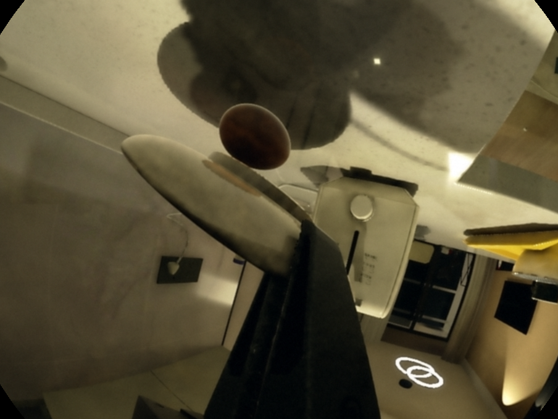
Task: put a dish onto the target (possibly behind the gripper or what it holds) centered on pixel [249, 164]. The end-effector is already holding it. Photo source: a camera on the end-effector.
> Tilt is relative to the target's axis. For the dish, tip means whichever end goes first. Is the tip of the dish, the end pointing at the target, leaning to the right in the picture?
Yes
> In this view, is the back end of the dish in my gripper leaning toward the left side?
Yes
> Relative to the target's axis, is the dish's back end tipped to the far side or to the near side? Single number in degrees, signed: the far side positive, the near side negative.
0
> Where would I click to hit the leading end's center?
[263, 190]
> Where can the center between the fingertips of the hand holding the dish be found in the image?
[296, 235]
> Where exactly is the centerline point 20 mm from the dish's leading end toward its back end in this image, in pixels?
[246, 214]
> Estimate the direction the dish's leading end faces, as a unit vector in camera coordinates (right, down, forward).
[0.58, -0.81, 0.12]
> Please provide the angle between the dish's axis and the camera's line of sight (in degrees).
82
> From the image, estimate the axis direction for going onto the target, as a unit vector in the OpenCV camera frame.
[0.29, -0.96, 0.07]
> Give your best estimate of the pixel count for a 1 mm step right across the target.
1.4
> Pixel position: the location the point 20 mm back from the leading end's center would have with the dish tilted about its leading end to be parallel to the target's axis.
[255, 218]
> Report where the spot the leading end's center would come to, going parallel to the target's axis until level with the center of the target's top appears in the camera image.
[269, 170]
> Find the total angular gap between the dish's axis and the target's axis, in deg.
19
